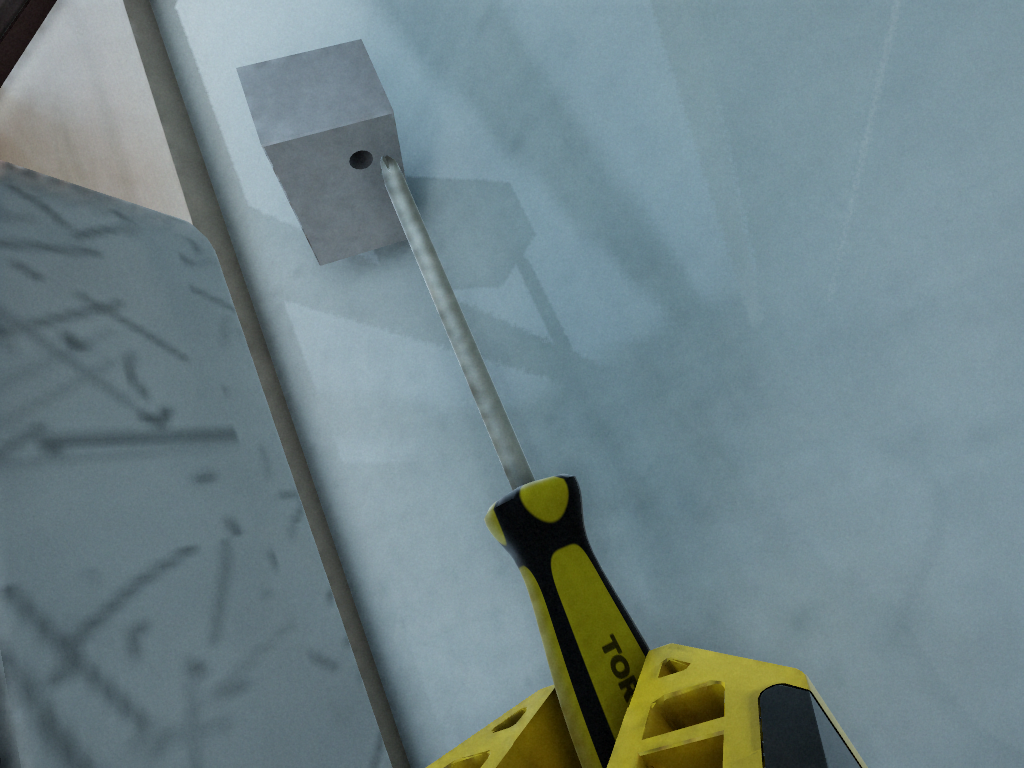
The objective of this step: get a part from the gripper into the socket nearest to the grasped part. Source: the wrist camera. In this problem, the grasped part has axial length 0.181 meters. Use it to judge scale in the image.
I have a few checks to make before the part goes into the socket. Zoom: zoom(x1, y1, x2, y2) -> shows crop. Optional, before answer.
zoom(280, 60, 450, 230)
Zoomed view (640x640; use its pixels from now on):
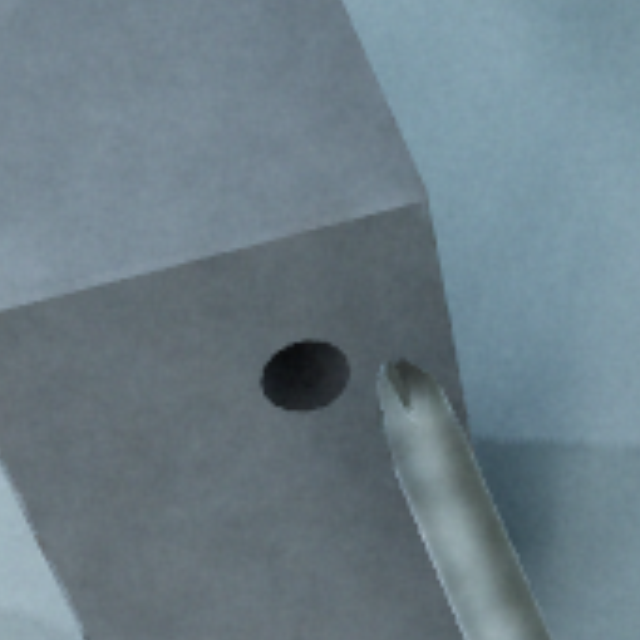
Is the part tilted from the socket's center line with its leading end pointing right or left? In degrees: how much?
0.0°
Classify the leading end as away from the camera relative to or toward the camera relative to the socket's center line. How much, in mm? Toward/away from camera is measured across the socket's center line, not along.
Toward, 4 mm
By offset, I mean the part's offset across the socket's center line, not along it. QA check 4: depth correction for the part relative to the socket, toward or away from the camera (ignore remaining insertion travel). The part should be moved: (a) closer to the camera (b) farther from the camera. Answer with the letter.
b
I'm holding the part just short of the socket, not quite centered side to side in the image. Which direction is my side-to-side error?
Rightward.
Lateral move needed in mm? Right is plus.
-6 mm
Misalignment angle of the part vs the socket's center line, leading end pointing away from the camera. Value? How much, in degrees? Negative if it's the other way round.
-0.7
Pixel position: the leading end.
(393, 366)
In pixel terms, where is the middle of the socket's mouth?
(305, 376)
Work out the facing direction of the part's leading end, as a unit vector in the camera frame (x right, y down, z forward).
[-0.39, -0.87, 0.31]
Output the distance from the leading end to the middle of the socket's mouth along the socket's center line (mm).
5 mm
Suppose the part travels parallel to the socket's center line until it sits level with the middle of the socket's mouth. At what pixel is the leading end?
(368, 308)
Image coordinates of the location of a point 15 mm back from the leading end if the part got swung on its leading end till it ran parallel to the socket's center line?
(463, 534)
